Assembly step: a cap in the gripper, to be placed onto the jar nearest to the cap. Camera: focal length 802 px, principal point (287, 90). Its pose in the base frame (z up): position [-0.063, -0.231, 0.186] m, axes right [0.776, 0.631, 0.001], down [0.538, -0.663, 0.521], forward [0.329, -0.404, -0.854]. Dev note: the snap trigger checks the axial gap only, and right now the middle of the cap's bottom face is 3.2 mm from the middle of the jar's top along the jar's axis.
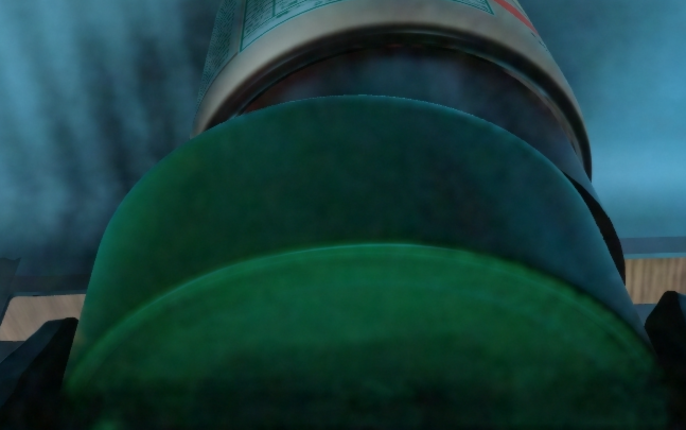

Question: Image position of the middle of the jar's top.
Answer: (406, 310)
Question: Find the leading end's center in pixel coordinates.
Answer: (347, 311)
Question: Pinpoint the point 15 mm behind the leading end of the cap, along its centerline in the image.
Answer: (355, 407)
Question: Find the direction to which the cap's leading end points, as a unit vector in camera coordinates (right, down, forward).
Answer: [0.00, -0.51, 0.86]
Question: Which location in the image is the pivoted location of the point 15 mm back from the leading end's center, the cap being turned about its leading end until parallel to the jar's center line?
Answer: (355, 409)
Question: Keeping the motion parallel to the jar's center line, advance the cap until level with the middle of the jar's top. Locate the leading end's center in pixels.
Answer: (345, 293)
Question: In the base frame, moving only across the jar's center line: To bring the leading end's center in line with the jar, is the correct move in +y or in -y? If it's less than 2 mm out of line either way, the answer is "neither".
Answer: +y
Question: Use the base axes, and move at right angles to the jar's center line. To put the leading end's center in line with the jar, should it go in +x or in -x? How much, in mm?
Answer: +x, 9 mm
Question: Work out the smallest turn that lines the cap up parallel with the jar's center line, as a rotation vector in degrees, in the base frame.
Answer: [0, 1, 0]
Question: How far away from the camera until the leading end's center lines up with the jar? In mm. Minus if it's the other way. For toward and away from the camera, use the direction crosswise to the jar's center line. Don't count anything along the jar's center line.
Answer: 5
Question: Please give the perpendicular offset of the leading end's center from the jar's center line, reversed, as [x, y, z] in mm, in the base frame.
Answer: [8.7, 2.8, 0.0]
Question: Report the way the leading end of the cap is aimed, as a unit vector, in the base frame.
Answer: [0.01, -0.01, -1.00]
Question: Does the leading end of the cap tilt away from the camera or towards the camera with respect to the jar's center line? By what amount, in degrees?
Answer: away, 1°
